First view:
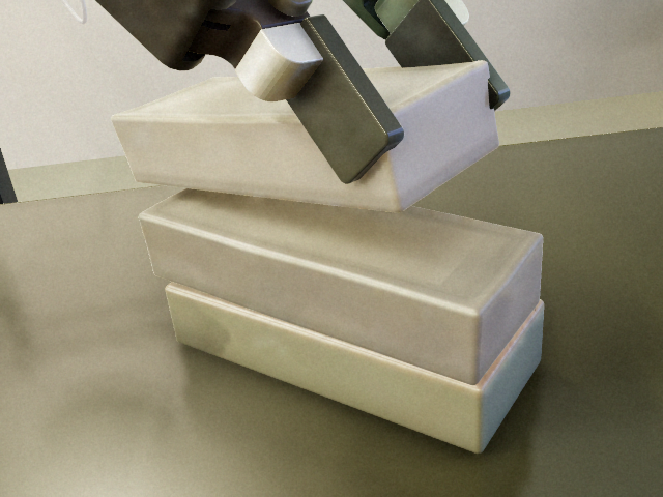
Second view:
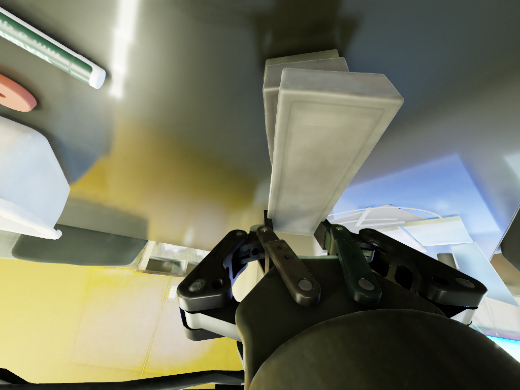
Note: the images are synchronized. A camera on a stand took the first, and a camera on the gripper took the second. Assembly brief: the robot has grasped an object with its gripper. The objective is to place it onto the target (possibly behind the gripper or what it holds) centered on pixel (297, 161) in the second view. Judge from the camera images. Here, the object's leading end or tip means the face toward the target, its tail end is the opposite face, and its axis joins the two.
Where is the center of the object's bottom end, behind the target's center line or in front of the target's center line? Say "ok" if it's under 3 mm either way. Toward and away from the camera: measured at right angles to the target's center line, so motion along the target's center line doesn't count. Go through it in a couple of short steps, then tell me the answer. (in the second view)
The second view: leading end at [303, 168], target at [297, 161]
The first view: leading end at [296, 168], target at [324, 223]
Let g be the gap along the axis, d the offset away from the second view's camera, and s the offset to the right in the second view
s ≈ 4.3 mm
In the second view it looks 5.7 mm out along the axis: 0.78 g + 0.62 d - 0.01 s = 5.7
In the first view it looks 19.0 mm out along the axis: 0.89 g - 0.25 d + 0.39 s = 19.0
Solving: g = 16.3 mm, d = -11.2 mm
=> In front
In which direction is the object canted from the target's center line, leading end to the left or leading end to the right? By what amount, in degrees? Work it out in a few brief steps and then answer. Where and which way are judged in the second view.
Leading end at [303, 168]
20 mm back along its center line: [304, 188]
If it were straight, that would be at [304, 191]
The difference has a component of 0.3 px to the right
At about 1.45 px/mm, that's 0.3 / 1.45 = 0.2 mm
Its tail end leans asin(0.2 / 20) = 1° that way, so its leading end points to the left
=> 1° left
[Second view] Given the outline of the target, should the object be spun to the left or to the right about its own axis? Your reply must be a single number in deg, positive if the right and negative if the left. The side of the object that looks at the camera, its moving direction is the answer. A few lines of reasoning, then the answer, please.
Across its leading end, its midline runs from [272, 165] to [334, 171]
Matched to the target, that would run from [272, 168] to [335, 168]
So it's rolled about 8° to the right
=> -8
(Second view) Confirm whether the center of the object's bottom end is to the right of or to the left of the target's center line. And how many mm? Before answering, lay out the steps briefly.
Leading end at [303, 168], target at [297, 161]
Gap along the axis ≈ 16.3 mm
Pushed straight on, it lands at [302, 152]
Its miss has a component of 5.1 px to the right
Scale that way ≈ 1.21 px/mm
Offset = 5.1 / 1.21 = 4.2 mm
=> 4.2 mm right
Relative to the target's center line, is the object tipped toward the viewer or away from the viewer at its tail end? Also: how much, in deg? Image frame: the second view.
10° toward
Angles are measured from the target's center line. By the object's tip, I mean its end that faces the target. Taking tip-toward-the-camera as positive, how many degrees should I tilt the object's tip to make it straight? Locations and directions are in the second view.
10 degrees
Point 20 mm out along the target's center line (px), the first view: [318, 167]
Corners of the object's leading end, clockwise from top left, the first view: [134, 184], [231, 138], [502, 147], [400, 216]
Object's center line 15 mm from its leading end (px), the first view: [284, 124]
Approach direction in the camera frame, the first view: [0.09, 0.87, 0.49]
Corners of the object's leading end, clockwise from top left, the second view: [282, 66], [385, 72], [312, 213], [267, 209]
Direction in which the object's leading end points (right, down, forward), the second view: [0.11, -0.79, 0.60]
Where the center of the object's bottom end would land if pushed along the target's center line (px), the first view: [301, 212]
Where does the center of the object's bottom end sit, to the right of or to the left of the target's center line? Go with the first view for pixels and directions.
Left
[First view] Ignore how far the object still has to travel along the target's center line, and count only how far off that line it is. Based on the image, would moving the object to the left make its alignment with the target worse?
Yes
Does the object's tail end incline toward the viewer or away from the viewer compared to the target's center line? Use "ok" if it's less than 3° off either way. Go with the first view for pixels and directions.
Away
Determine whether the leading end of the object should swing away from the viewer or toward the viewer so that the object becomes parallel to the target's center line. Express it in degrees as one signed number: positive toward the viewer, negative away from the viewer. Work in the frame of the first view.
-6
